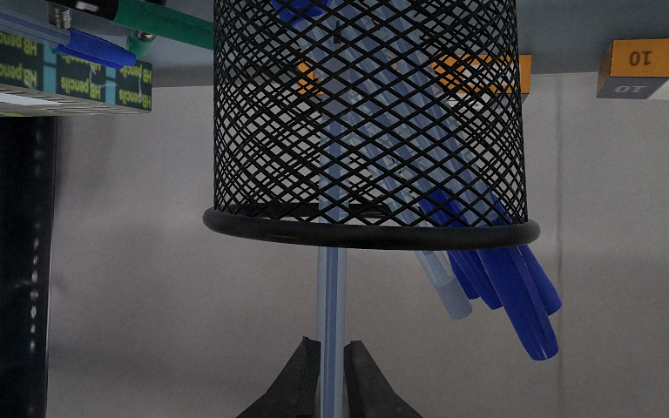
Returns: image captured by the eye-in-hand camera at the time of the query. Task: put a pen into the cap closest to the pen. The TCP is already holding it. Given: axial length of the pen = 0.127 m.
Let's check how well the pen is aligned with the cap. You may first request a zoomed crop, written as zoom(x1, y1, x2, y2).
zoom(260, 0, 410, 150)
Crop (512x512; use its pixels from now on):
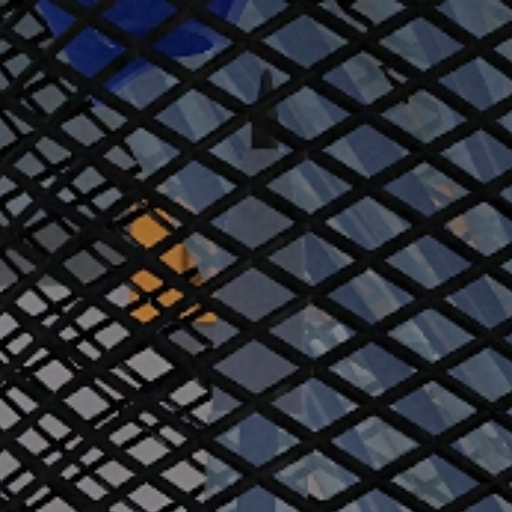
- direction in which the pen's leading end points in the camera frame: [0.03, -1.00, -0.06]
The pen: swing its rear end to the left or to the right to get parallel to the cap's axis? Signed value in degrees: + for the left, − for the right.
1
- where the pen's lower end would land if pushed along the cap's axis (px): (267, 53)
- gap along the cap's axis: 1.2 mm
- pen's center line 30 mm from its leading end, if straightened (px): (252, 485)
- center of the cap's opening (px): (160, 41)
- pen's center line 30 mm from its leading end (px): (256, 485)
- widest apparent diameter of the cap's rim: 105 px
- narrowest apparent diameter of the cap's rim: 29 px
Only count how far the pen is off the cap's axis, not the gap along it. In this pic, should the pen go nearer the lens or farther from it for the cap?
Nearer
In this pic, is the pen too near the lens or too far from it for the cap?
Too far
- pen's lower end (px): (266, 70)
